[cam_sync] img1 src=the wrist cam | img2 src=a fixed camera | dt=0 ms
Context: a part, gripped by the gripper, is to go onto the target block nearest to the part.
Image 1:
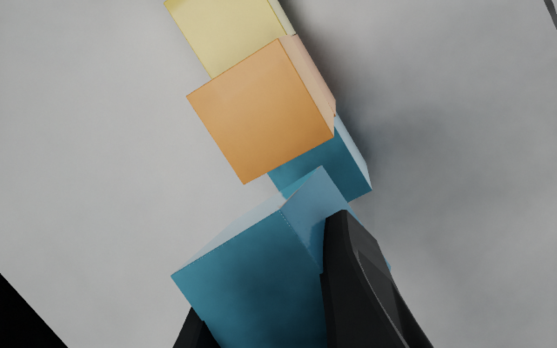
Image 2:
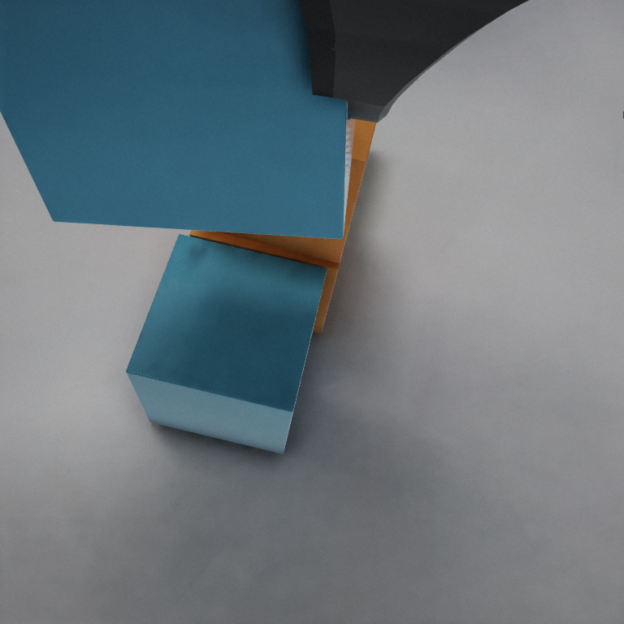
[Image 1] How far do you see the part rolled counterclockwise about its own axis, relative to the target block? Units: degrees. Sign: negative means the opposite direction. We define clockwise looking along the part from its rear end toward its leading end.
6
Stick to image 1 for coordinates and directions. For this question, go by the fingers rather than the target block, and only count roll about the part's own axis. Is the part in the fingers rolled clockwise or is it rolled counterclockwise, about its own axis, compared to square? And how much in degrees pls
6° counterclockwise
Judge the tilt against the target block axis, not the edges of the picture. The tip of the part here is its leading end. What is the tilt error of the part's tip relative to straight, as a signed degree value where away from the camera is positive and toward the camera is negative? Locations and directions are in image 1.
+3°
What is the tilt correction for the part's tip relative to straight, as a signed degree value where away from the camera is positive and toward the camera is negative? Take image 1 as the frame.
-3°
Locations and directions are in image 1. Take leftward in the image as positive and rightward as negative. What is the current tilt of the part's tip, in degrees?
-13°
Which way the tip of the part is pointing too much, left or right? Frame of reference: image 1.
It points too much to the right.
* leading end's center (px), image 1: (308, 242)
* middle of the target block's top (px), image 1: (315, 175)
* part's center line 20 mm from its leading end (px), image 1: (289, 271)
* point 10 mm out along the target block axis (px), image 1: (314, 183)
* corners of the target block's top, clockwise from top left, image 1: (258, 161), (331, 119), (373, 190), (301, 226)
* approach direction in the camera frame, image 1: [0.13, -0.35, 0.93]
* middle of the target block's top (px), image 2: (232, 317)
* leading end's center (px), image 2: (223, 140)
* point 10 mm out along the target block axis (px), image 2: (231, 297)
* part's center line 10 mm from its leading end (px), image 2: (214, 81)
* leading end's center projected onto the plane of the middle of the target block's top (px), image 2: (231, 318)
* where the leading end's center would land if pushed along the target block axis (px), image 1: (315, 176)
